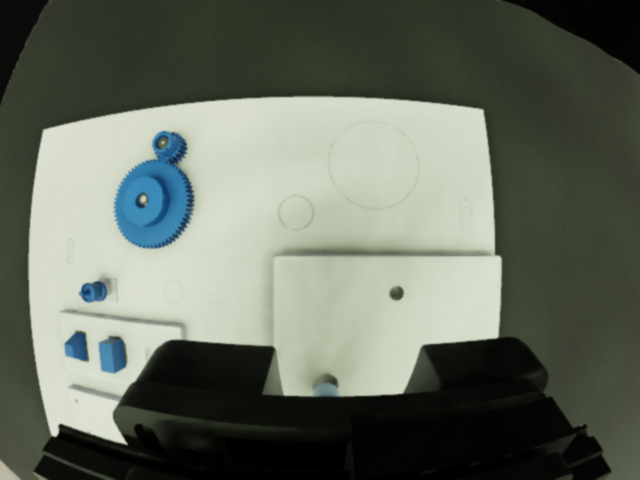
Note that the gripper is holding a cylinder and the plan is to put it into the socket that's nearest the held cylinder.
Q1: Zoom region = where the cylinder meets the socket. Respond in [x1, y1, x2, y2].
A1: [270, 350, 370, 450]
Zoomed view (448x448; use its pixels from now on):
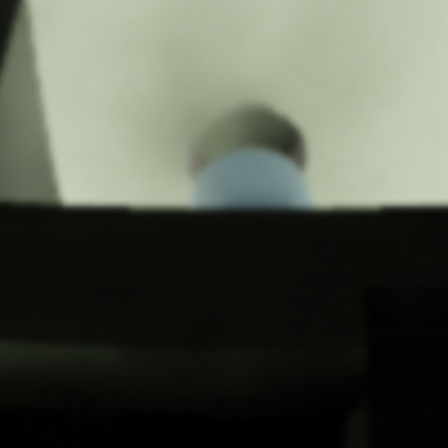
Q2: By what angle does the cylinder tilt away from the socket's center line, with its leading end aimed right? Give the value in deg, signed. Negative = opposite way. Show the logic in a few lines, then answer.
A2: Leading end at (250, 204)
10 mm back along its center line: (252, 226)
If it were straight, that would be at (252, 236)
The difference has a component of 0.8 px right
At about 8.14 px/mm, that's 0.8 / 8.14 = 0.1 mm
Its tail end leans asin(0.1 / 10) = 1° that way, so its leading end points left
Final answer: -1
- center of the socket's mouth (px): (246, 158)
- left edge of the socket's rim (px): (186, 160)
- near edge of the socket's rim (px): (244, 103)
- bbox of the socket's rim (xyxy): [186, 103, 306, 211]
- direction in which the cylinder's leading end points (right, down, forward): [0.00, 0.19, 0.98]
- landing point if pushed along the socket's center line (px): (248, 157)
